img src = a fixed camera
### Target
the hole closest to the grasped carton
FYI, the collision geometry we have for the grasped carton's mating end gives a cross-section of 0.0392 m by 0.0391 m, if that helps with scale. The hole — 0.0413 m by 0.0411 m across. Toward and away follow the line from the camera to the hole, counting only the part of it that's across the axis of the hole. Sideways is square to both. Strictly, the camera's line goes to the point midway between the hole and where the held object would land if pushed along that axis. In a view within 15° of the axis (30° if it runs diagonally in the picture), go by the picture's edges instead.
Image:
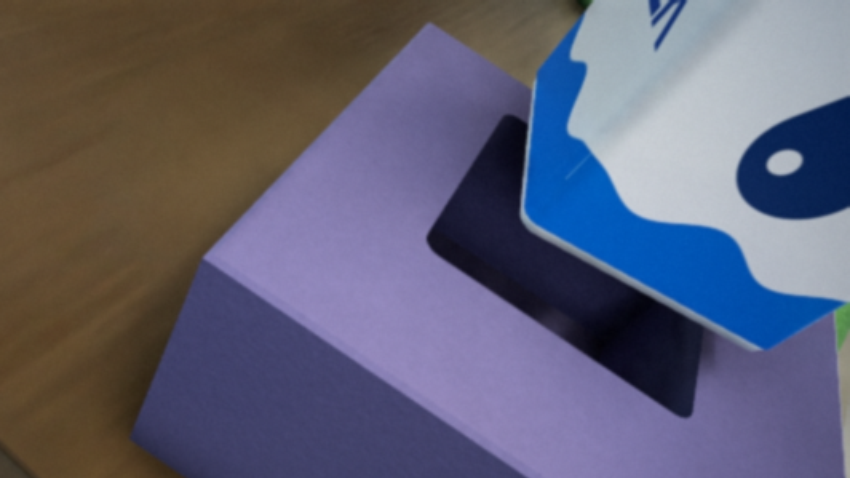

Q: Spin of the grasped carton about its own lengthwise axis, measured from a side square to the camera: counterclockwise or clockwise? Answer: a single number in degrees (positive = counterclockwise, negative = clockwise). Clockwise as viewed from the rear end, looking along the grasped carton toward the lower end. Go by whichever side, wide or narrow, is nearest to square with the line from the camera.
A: 29
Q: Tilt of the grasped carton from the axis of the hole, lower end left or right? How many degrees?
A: Left, 3°
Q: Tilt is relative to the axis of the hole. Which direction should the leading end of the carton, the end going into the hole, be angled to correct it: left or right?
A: right
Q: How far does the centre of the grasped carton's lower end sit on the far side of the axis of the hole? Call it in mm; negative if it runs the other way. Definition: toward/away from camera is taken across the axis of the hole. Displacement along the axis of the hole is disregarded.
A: 6.2
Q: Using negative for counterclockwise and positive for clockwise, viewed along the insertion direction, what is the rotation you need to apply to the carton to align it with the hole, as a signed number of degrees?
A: +13°
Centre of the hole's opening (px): [586, 245]
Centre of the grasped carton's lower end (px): [628, 207]
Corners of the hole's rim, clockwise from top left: [505, 108], [714, 247], [691, 425], [421, 244]
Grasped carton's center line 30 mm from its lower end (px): [805, 47]
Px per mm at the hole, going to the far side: 3.8
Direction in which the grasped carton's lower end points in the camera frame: [-0.43, 0.56, 0.71]
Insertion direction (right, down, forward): [-0.38, 0.59, 0.72]
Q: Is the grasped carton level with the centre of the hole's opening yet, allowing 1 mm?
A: No
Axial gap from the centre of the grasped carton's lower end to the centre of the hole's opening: 5.5 mm
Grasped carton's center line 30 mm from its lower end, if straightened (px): [792, 39]
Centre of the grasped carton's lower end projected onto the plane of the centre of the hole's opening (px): [604, 231]
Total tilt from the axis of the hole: 3°
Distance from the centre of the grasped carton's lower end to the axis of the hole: 6.2 mm
